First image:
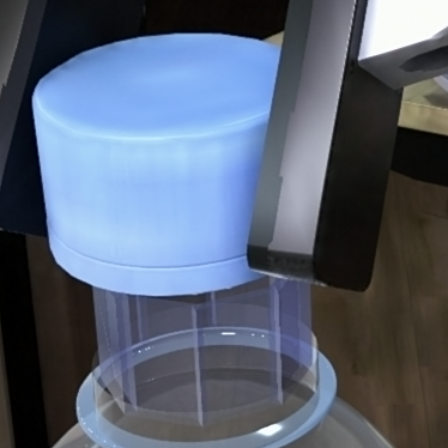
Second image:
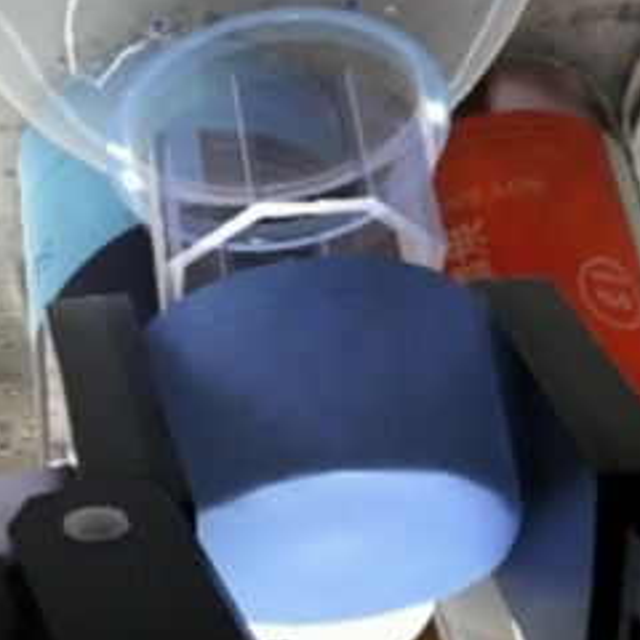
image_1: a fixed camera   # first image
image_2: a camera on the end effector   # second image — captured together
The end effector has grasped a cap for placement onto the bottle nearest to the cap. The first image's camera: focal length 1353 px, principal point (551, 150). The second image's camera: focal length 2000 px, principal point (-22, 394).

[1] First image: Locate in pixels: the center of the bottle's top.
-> (201, 260)
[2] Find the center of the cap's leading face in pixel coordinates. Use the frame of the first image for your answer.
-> (189, 227)
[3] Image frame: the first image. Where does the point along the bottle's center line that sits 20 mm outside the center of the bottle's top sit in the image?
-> (192, 99)
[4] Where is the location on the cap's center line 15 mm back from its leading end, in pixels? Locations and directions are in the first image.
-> (177, 107)
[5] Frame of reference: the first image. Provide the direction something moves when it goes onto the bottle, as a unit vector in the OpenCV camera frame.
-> [-0.04, 0.93, 0.36]
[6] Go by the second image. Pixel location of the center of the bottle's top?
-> (301, 291)
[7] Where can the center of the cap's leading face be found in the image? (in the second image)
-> (305, 355)
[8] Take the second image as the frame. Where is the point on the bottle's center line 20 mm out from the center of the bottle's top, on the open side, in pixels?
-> (335, 491)
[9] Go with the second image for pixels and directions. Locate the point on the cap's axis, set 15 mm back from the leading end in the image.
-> (330, 515)
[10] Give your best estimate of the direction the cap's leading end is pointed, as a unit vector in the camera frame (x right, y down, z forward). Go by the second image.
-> [-0.05, -0.86, 0.51]
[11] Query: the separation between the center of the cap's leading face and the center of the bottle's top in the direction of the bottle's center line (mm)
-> 5.2 mm
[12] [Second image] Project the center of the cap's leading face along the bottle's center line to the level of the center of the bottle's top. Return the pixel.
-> (297, 306)
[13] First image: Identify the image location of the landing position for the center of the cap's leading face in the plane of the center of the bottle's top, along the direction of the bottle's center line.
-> (191, 268)
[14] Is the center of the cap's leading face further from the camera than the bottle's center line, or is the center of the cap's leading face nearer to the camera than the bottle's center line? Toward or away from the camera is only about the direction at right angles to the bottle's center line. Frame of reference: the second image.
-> Further
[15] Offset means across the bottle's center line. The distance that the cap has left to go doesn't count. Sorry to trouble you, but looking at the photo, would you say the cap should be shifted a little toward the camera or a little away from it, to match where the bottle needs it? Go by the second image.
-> toward
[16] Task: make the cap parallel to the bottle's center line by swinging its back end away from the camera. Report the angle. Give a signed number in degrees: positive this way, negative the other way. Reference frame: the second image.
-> -5
